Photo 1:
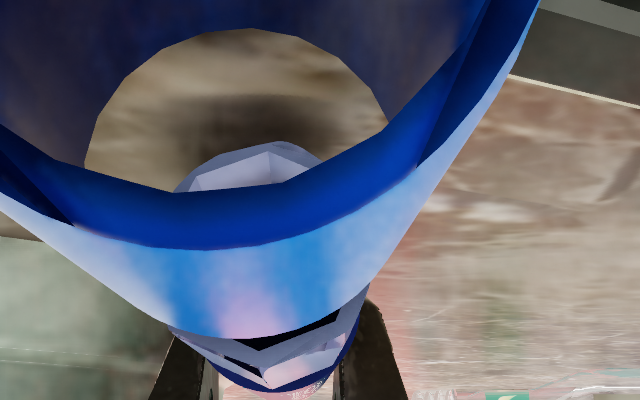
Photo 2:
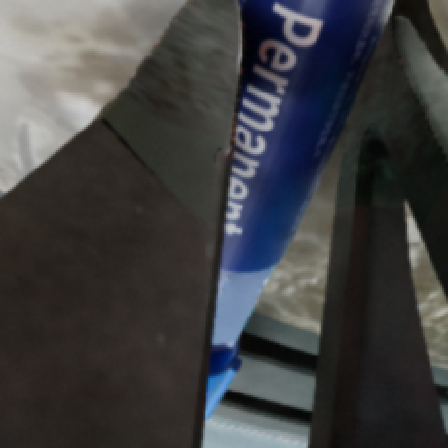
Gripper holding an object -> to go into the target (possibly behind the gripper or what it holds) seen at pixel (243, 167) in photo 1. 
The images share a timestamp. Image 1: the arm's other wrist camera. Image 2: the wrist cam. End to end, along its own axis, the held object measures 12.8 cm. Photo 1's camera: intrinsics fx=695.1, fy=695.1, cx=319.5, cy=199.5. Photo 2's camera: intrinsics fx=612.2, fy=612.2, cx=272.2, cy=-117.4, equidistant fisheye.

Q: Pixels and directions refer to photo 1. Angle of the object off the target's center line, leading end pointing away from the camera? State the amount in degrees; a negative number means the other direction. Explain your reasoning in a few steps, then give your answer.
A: Leading end at (262, 247)
50 mm back along its center line: (279, 328)
If it were straight, that would be at (272, 321)
The difference has a component of 8.0 px closer to the camera
At about 6.91 px/mm, that's 8.0 / 6.91 = 1.2 mm
Its back end leans asin(1.2 / 50) = 1° that way, so its leading end points farther from the camera
So: 1
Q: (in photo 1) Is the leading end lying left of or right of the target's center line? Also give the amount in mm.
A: 0.4 mm right
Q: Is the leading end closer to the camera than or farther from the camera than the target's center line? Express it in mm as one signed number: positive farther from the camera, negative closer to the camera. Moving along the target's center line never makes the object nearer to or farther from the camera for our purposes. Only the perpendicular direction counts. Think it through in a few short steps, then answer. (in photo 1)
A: Photo 1: leading end at (262, 247), target at (243, 167)
Photo 2: leading end at (199, 315), target at (190, 337)
Let g be the gap along the axis, d the offset away from photo 1's camera, and s the offset to the right in photo 1
s ≈ 0.4 mm
In photo 1 it looks 6.3 mm out along the axis: 0.33 g - 0.94 d + 0.01 s = 6.3
In photo 2 it looks 4.9 mm out along the axis: 0.57 g + 0.82 d - 0.05 s = 4.9
Solving: g = 12.1 mm, d = -2.4 mm
So: -2.4
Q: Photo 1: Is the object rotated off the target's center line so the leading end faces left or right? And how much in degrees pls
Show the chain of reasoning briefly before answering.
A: Leading end at (262, 247)
50 mm back along its center line: (279, 328)
If it were straight, that would be at (272, 321)
The difference has a component of 6.2 px right
At about 6.89 px/mm, that's 6.2 / 6.89 = 0.9 mm
Its back end leans asin(0.9 / 50) = 1° that way, so its leading end points left
So: 1° left
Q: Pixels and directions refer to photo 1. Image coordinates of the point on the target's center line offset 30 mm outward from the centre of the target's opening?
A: (259, 263)
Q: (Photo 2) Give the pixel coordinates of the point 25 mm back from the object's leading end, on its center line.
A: (229, 237)
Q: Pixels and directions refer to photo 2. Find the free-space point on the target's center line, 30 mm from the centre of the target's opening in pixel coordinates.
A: (227, 252)
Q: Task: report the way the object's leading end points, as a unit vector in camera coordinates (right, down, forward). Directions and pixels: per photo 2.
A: [-0.27, 0.93, 0.24]
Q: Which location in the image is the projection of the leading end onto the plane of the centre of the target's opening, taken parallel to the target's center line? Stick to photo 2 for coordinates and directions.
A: (185, 345)
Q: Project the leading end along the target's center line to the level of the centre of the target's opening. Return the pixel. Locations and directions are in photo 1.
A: (256, 203)
